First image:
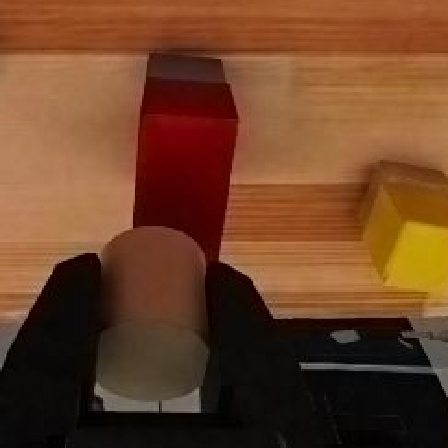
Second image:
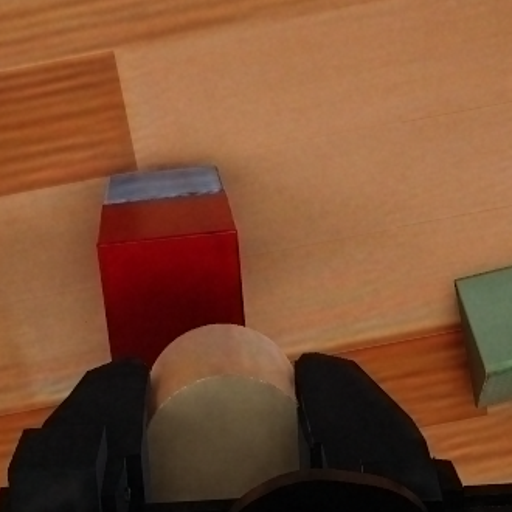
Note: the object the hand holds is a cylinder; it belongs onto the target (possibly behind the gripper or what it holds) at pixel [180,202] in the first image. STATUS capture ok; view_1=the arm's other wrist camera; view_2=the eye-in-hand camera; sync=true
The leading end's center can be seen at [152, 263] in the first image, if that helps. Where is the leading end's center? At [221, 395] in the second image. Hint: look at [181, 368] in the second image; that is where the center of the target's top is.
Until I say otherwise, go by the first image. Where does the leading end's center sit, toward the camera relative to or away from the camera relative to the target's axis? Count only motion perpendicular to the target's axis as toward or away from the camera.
Away
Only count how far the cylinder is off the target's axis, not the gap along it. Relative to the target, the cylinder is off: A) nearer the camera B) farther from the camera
B
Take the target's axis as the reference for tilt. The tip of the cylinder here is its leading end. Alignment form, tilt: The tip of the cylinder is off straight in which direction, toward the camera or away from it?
The tip is off straight by 5° toward the camera.
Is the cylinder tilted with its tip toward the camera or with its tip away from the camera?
It's tilted 5° with its tip toward the camera.
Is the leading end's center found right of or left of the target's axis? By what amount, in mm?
7.6 mm left
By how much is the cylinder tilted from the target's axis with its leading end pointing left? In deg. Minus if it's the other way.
-1
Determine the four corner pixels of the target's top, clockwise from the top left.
[138, 113], [239, 121], [217, 279], [128, 274]
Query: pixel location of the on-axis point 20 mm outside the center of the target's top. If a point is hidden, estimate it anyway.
[180, 243]
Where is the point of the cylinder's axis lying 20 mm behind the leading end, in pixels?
[147, 325]
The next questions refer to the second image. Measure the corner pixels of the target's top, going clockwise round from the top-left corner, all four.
[94, 244], [237, 228], [260, 482], [128, 497]
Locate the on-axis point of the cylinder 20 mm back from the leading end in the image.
[230, 434]
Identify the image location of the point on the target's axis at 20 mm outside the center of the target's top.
[185, 409]
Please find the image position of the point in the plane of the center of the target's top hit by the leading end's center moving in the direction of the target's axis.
[213, 346]
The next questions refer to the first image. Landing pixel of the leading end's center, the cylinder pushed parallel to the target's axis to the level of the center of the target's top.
[156, 212]
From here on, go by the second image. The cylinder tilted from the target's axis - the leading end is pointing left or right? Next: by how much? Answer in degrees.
1° left
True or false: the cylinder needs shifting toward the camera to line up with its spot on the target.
False
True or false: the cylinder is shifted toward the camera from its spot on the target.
True
